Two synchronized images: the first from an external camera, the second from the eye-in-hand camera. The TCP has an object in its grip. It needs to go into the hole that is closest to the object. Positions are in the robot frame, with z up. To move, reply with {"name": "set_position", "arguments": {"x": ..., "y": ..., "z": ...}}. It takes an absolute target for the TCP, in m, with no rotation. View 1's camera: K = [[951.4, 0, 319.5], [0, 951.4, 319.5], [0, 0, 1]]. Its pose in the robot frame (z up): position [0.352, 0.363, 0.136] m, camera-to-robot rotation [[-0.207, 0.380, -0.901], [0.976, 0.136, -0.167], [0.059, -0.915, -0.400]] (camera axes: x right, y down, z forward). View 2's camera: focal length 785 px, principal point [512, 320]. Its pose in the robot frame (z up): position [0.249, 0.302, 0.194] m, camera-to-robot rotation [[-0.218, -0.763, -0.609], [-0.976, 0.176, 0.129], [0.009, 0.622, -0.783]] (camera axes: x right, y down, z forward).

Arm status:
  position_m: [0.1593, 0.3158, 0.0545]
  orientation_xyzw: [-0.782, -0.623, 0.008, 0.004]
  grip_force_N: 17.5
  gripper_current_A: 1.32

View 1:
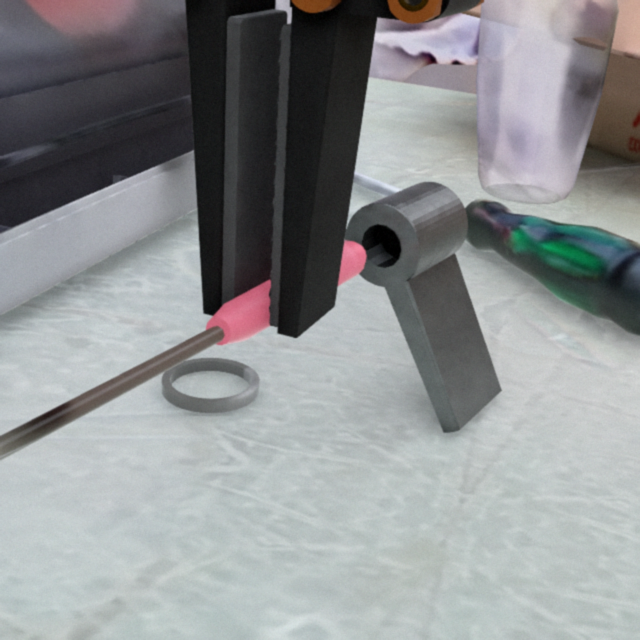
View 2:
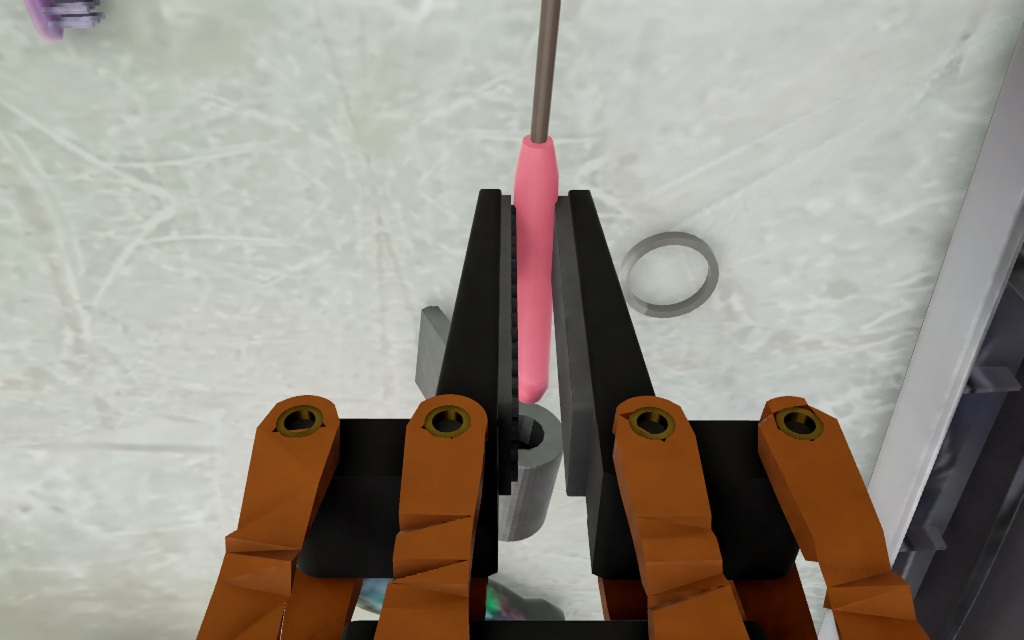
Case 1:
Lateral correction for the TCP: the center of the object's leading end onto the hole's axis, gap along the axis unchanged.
{"name": "set_position", "arguments": {"x": 0.1591, "y": 0.3154, "z": 0.0528}}
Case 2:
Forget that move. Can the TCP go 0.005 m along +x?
{"name": "set_position", "arguments": {"x": 0.1643, "y": 0.3158, "z": 0.0545}}
